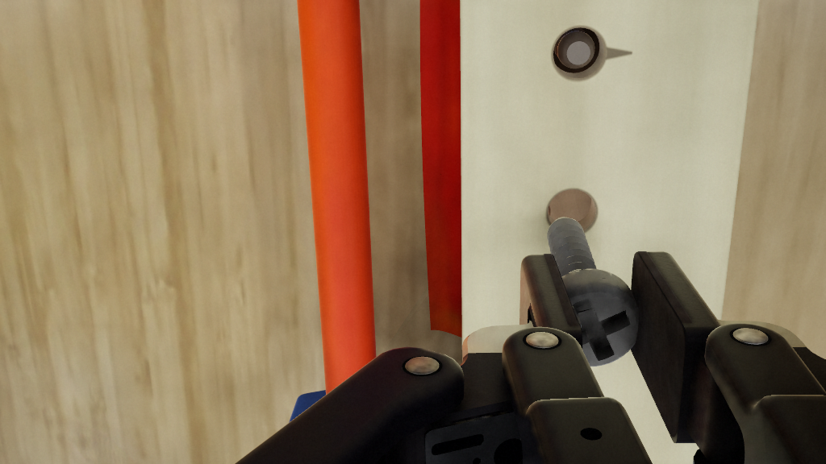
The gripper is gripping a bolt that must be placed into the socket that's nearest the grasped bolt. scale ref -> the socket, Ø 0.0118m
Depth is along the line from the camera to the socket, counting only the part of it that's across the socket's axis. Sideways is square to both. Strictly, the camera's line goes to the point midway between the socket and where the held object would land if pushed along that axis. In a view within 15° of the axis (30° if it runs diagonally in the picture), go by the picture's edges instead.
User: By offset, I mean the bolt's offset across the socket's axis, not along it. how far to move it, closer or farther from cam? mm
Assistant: closer, 2.1 mm
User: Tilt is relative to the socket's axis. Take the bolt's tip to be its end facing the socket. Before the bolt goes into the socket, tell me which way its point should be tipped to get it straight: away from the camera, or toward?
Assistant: Away
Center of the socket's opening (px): (571,212)
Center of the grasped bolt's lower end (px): (563,227)
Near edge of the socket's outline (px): (564,191)
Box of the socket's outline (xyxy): [547, 190, 596, 235]
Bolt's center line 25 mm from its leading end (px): (576,272)
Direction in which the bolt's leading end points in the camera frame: [0.04, -0.42, 0.91]
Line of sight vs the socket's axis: 21 degrees
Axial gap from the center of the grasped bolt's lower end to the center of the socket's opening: 2.1 mm
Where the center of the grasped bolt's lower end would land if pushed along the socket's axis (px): (562,224)
